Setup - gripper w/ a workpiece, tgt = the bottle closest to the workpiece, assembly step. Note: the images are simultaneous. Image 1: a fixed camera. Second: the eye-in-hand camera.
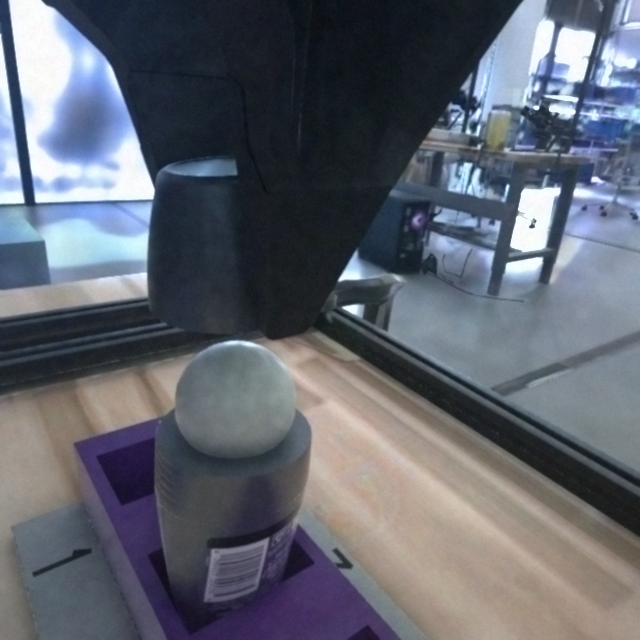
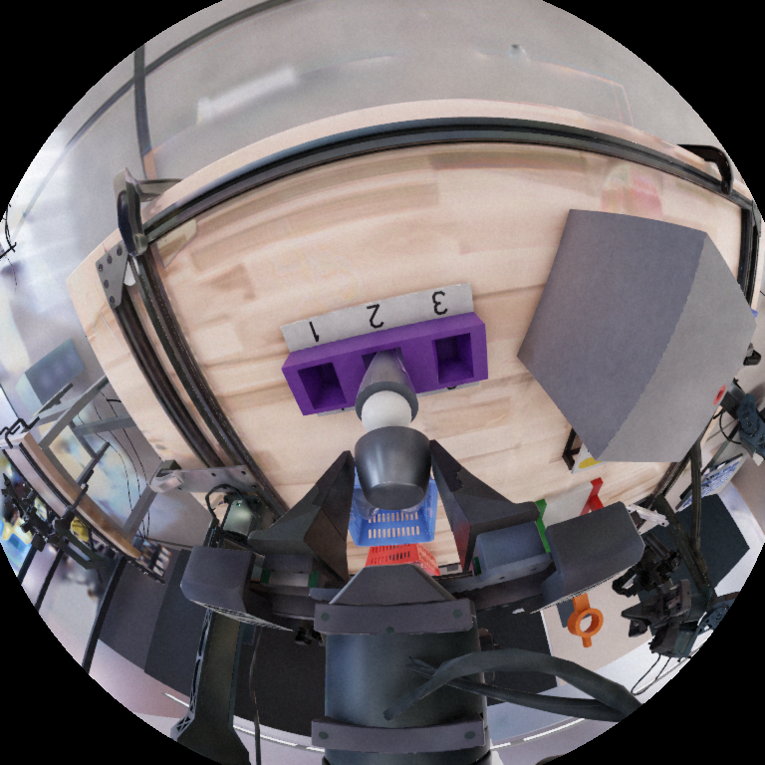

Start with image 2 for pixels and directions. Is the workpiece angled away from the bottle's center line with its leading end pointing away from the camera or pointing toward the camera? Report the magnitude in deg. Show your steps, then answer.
If it were straight, the workpiece would be seen about 46° from end-on
It's seen about 53° from end-on
Its rear end leans 53 - 46 = 7° away from the camera, so its leading end points toward the camera
Answer: toward, 7 degrees
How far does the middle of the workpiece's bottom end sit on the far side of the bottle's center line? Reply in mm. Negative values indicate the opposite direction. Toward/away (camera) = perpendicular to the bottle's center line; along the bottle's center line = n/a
0.0
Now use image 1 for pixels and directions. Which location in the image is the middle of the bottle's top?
(237, 347)
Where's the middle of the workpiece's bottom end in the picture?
(241, 292)
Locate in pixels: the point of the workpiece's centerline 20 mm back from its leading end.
(234, 214)
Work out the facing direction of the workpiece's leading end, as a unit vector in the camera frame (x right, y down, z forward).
[0.02, 0.90, 0.44]
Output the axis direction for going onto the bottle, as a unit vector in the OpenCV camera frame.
[-0.08, 0.92, 0.39]
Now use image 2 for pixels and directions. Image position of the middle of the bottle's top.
(386, 432)
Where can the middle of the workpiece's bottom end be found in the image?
(392, 451)
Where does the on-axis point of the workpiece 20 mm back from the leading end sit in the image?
(394, 480)
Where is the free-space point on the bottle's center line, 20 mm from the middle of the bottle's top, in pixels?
(387, 455)
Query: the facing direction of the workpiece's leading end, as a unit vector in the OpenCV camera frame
[-0.03, -0.62, 0.78]
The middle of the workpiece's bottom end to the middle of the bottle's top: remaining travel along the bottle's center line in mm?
16.7 mm
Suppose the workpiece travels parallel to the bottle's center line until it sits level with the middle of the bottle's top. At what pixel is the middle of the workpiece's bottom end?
(391, 432)
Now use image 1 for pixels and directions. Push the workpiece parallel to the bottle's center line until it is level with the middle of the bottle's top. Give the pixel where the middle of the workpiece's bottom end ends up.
(241, 352)
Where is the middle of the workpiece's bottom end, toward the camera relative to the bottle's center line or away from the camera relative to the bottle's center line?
toward
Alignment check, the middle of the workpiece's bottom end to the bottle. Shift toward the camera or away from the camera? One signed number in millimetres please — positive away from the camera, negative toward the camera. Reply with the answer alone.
2.8
